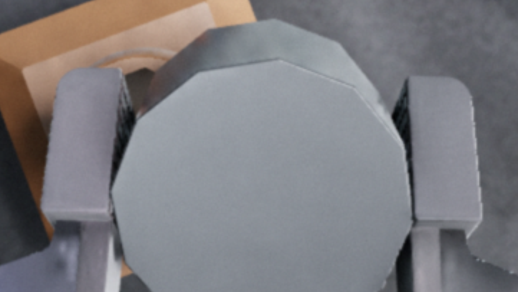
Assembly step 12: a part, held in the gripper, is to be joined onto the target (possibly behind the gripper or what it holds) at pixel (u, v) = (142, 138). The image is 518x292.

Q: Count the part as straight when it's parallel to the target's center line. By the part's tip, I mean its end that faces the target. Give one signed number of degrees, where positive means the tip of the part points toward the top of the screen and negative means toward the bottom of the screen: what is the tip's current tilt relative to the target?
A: 12.8
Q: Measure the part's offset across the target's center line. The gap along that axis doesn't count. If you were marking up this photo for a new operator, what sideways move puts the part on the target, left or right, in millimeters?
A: Left, 17 mm
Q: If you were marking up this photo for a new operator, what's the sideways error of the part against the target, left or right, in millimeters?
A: Right, 17 mm
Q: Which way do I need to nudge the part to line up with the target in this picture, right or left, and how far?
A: Left, 17 mm
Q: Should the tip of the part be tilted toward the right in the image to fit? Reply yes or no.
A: no
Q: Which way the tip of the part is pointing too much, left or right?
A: It points too much to the right.
